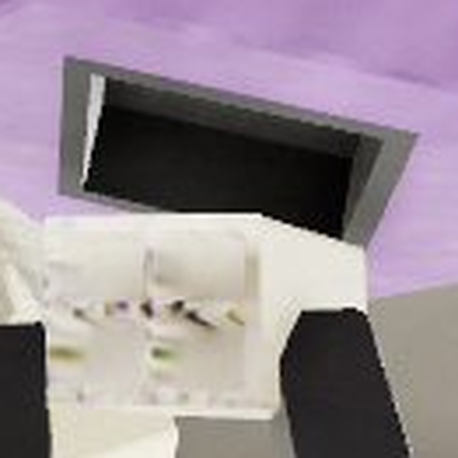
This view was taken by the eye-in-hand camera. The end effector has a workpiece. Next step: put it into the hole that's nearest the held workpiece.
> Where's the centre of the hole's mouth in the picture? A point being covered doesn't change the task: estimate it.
[222, 167]
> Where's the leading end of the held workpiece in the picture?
[210, 232]
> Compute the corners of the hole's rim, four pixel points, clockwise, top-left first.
[91, 74], [385, 139], [338, 249], [82, 190]
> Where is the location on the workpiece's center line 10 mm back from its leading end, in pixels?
[209, 363]
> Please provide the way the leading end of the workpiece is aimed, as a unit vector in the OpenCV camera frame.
[0.04, -0.95, 0.32]
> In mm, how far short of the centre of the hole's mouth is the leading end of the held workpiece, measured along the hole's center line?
6 mm
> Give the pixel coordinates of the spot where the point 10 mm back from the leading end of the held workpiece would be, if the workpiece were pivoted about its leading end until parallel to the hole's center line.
[186, 356]
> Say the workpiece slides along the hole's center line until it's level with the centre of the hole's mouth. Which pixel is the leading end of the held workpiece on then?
[222, 164]
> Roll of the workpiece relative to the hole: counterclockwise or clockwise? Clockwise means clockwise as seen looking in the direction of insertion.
Counterclockwise
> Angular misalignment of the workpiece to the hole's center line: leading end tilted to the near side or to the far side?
Near side
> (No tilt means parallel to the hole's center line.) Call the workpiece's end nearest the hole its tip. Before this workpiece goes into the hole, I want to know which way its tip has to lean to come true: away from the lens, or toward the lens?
Away from the lens
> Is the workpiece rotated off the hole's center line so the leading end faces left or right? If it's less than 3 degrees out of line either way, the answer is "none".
Left
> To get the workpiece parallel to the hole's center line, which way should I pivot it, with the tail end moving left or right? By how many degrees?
Left, 11 degrees
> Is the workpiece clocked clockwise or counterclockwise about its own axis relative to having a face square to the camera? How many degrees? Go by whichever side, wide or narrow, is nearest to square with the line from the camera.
Counterclockwise, 22 degrees
